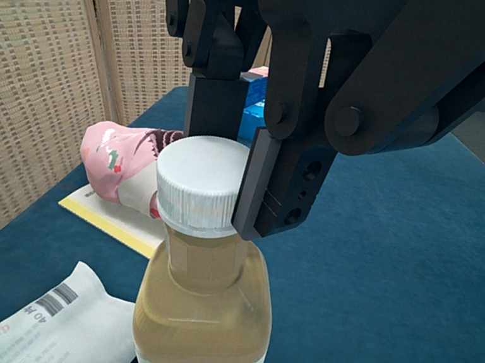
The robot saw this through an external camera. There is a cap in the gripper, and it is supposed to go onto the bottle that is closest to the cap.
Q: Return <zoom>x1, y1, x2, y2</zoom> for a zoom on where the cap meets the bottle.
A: <zoom>120, 100, 290, 270</zoom>
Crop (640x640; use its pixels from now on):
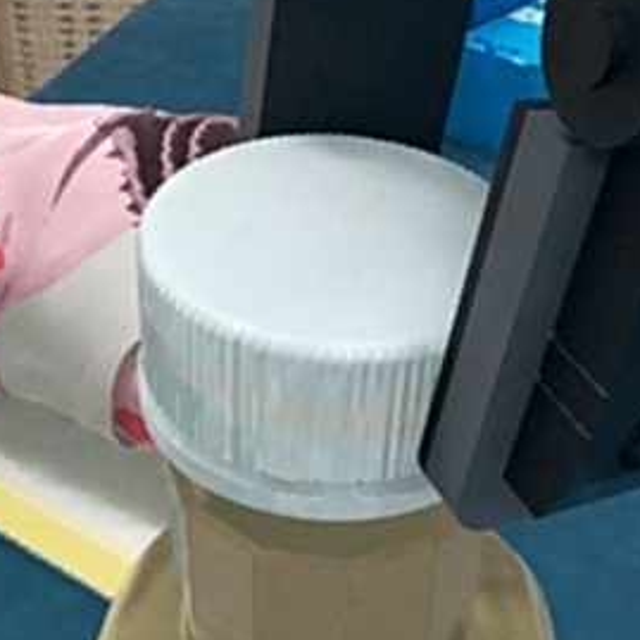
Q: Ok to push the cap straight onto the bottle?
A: No. Tilt the cap's top 3° farther from the camera, pivoting on its lower end. Move the cap 5.7 mm closer to the camera. Then guide it straight on.
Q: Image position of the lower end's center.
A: [333, 379]
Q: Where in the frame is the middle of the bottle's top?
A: [335, 444]
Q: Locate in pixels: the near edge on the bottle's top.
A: [330, 570]
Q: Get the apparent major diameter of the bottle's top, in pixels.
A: 330
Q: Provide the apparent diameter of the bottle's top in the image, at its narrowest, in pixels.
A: 222
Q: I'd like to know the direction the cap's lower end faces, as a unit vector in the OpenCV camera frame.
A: [-0.13, 0.79, 0.60]
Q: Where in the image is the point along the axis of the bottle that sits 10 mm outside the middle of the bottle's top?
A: [338, 364]
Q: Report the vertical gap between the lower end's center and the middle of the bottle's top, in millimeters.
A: 3.7
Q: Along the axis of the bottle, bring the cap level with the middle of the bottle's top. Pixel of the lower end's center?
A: [332, 407]
